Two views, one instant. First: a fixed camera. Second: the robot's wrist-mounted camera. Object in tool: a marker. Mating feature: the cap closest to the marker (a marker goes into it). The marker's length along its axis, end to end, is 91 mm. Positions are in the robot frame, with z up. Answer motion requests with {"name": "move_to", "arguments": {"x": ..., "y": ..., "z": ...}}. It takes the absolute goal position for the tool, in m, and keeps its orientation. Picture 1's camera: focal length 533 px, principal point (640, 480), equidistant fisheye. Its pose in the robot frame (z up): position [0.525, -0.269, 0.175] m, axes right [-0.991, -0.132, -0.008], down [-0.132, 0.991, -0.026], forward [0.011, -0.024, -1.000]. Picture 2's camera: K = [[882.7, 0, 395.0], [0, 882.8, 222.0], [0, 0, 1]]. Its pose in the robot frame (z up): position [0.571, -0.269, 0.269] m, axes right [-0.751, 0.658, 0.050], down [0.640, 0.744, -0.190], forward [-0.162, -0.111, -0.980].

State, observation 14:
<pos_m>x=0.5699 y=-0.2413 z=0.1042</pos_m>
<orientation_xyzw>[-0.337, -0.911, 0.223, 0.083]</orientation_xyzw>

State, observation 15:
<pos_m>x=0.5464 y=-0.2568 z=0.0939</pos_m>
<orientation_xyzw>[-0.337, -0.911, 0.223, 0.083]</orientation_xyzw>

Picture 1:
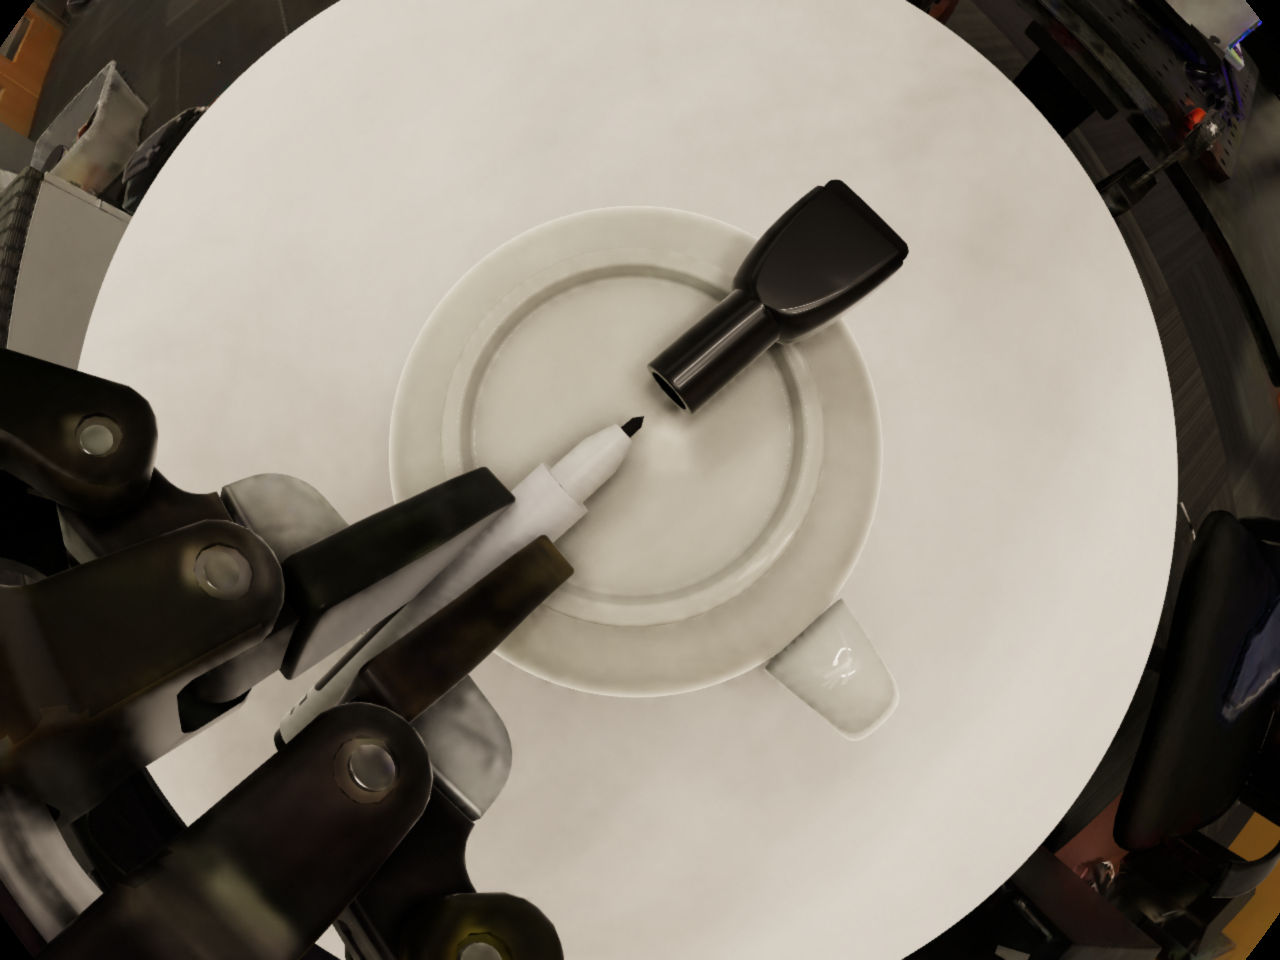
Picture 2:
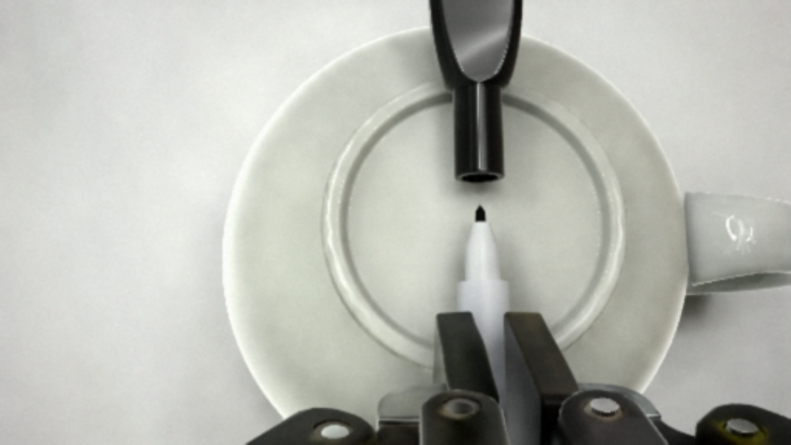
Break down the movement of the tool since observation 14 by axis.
x=-0.0235 y=-0.0155 z=-0.0103
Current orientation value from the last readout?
[-0.337, -0.911, 0.223, 0.083]
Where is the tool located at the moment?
x=0.5464 y=-0.2568 z=0.0939
